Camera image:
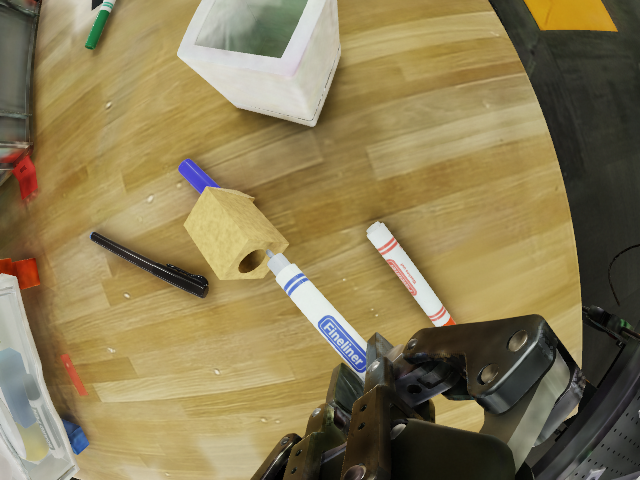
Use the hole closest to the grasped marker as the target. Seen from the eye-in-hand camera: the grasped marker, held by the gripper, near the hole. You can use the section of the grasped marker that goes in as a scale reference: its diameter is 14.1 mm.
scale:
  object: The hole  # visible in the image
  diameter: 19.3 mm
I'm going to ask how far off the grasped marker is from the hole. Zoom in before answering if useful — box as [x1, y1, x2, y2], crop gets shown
[220, 190, 340, 310]
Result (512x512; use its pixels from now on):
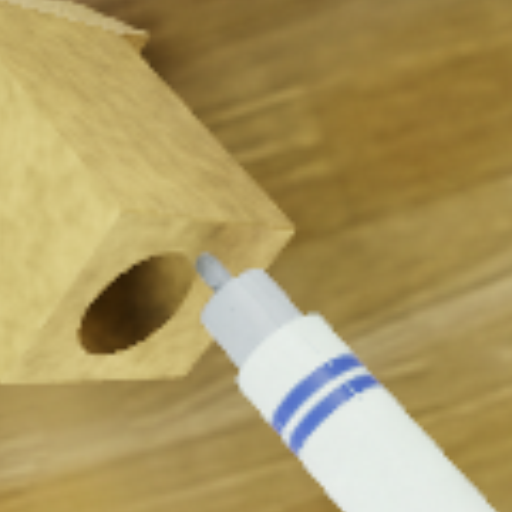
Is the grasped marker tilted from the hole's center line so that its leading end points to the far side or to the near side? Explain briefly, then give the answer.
If it were straight, the grasped marker would be seen about 62° from end-on
It's seen about 65° from end-on
Its rear end leans 65 - 62 = 3° to the far side, so its leading end points to the near side
Answer: near side
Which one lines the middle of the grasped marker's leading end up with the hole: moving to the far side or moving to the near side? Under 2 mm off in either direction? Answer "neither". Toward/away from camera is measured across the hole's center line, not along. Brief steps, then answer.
Leading end at (199, 256), hole at (137, 305)
Gap along the axis ≈ 0.9 mm
Pushed straight in, it lands at (195, 251)
Its miss has a component of 3.7 px to the near side
Scale that way ≈ 3.51 px/mm
Offset = 3.7 / 3.51 = 1.1 mm
Answer: neither
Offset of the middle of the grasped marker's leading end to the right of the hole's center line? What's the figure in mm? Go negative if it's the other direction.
10.7
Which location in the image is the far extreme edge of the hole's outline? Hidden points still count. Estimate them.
(159, 328)
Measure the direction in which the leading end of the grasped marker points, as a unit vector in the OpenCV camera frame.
[-0.65, -0.68, 0.33]
